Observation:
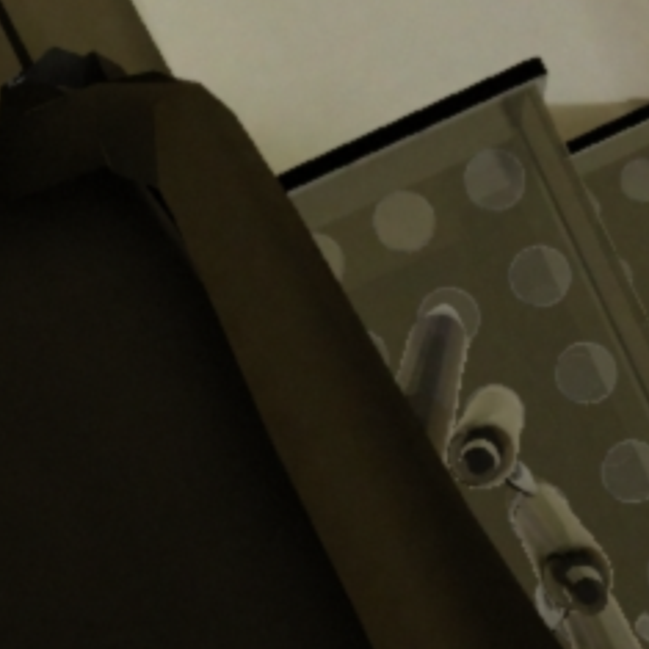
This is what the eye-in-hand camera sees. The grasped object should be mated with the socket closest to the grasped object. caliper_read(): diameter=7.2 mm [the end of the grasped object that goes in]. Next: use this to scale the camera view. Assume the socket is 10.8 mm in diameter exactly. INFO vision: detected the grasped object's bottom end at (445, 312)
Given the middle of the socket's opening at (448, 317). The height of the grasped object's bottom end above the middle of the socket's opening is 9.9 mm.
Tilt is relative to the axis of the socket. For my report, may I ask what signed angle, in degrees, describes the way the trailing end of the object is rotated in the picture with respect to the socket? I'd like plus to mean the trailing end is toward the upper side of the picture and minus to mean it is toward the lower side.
-22°

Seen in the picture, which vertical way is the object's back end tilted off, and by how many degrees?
Down, 22°

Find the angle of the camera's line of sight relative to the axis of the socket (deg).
4

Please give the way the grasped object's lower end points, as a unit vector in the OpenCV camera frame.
[0.08, -0.28, 0.96]

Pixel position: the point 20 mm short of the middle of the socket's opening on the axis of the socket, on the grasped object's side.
(444, 311)

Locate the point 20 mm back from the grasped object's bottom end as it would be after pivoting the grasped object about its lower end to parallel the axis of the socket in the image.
(440, 305)

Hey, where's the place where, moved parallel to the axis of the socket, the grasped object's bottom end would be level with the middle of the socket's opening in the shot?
(447, 315)
